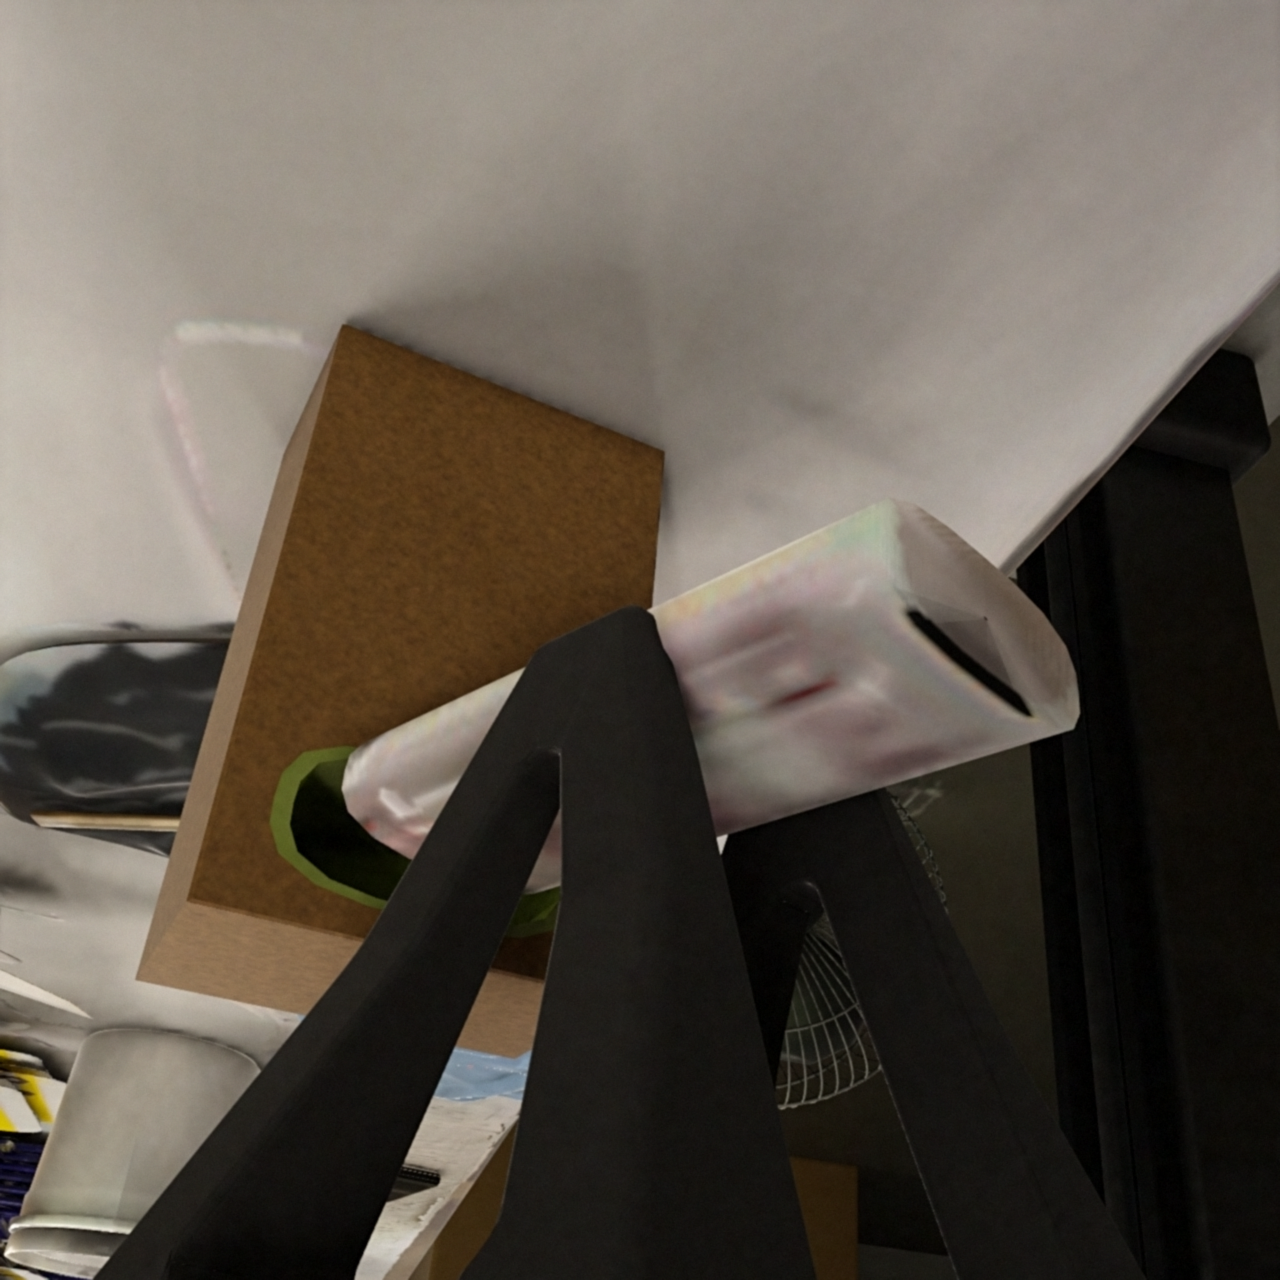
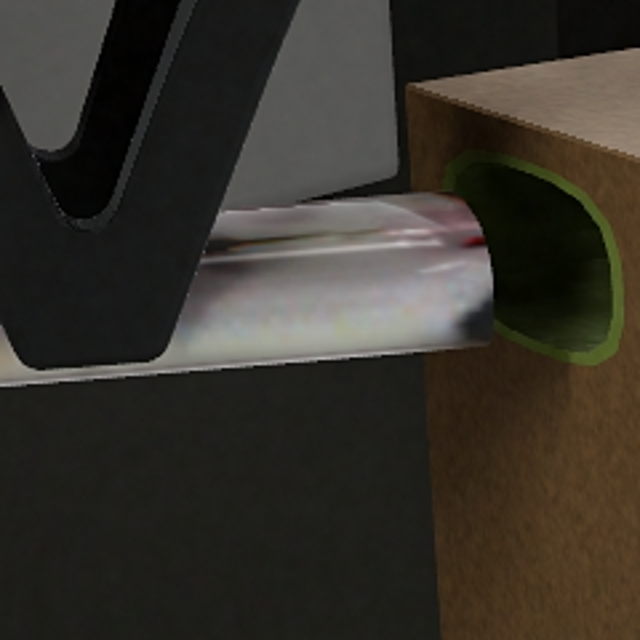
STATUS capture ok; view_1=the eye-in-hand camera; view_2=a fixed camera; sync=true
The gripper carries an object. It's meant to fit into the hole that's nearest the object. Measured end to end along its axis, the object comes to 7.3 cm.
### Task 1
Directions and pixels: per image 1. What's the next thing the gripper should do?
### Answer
Tilt the object's rear end 18 degrees to the left and 2 degrees toward the top of the picture, pivoting on its leading end. Then guide it straight in.
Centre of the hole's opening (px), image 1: (433, 841)
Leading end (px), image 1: (451, 820)
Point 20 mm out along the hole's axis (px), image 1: (494, 781)
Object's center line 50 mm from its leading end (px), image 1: (776, 697)
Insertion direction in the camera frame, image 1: [-0.46, 0.45, 0.77]
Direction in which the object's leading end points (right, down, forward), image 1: [-0.71, 0.32, 0.63]
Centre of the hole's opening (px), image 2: (530, 256)
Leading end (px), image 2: (469, 267)
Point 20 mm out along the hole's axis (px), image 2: (358, 286)
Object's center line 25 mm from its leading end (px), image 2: (229, 286)
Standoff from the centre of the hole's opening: 7.3 mm
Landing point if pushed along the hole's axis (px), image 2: (531, 256)
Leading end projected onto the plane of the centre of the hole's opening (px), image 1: (430, 841)
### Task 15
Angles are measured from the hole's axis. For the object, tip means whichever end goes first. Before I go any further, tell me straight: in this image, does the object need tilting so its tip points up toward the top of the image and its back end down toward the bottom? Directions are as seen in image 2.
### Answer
Yes
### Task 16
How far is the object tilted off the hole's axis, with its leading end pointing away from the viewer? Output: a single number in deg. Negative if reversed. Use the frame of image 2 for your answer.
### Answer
-18
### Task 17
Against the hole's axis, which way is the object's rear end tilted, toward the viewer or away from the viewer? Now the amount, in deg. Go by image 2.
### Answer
Away, 18 degrees
